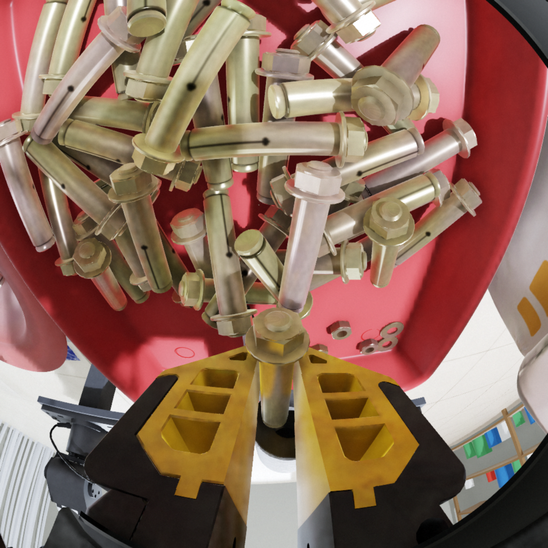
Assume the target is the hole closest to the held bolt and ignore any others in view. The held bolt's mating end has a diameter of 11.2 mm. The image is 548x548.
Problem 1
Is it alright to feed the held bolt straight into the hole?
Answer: Not yet. Tilt the held bolt's rear end 8° toward the viewer, pivoting on its leading end. Shift the held bolt 6 mm to the right. Then slide it straight in.
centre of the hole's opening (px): [288, 422]
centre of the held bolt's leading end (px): [274, 417]
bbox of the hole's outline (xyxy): [271, 406, 306, 438]
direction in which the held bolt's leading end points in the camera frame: [-0.01, 0.84, 0.55]
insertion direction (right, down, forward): [0.00, 0.76, 0.66]
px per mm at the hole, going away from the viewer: 2.1
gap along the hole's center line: 1 mm
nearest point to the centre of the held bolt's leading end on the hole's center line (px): [288, 421]
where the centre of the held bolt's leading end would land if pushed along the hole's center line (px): [274, 418]
